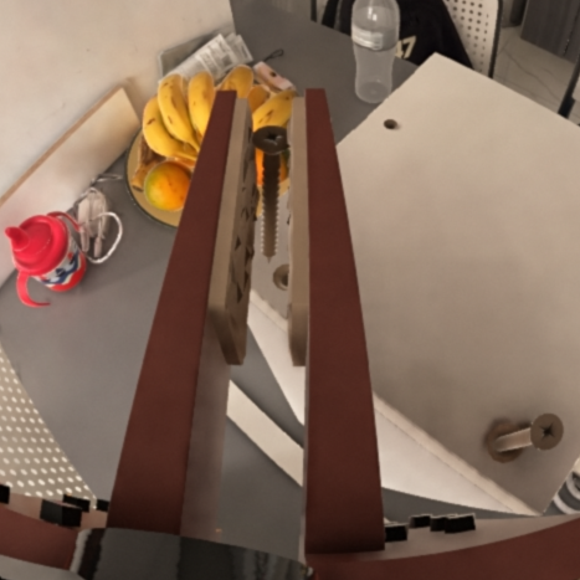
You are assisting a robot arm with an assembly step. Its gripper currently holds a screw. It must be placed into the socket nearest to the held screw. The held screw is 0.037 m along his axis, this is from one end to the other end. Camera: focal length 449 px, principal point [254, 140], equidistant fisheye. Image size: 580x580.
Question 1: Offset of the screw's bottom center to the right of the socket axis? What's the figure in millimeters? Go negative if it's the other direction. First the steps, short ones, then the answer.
Bottom at [268, 263], socket at [287, 277]
Gap along the axis ≈ 13.2 mm
Pushed straight in, it lands at [274, 286]
Its miss has a component of 14.2 px to the left
Scale that way ≈ 3.91 px/mm
Offset = 14.2 / 3.91 = 3.6 mm
=> -3.6

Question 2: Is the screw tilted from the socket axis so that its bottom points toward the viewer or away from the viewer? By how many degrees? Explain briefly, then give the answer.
Bottom at [268, 263]
30 mm back along its center line: [271, 165]
If it were straight, that would be at [248, 187]
The difference has a component of 19.1 px away from the viewer
At about 4.36 px/mm, that's 19.1 / 4.36 = 4.4 mm
Its top leans asin(4.4 / 30) = 8° that way, so its bottom points toward the viewer
=> Toward, 8 degrees

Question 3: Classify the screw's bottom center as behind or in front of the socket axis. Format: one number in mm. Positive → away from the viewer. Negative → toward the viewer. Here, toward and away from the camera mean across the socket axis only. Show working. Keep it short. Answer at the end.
Bottom at [268, 263], socket at [287, 277]
Gap along the axis ≈ 13.2 mm
Pushed straight in, it lands at [274, 286]
Its miss has a component of 6.0 px toward the viewer
Scale that way ≈ 3.5 px/mm
Offset = 6.0 / 3.5 = 1.7 mm
=> -1.7

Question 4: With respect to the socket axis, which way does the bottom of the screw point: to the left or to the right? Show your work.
Bottom at [268, 263]
30 mm back along its center line: [271, 165]
If it were straight, that would be at [248, 187]
The difference has a component of 27.7 px to the right
At about 5.57 px/mm, that's 27.7 / 5.57 = 5.0 mm
Its top leans asin(5.0 / 30) = 10° that way, so its bottom points to the left
=> Left
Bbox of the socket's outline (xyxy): [275, 265, 299, 288]
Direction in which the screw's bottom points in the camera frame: [0.01, 0.79, 0.61]
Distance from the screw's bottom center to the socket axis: 4.0 mm
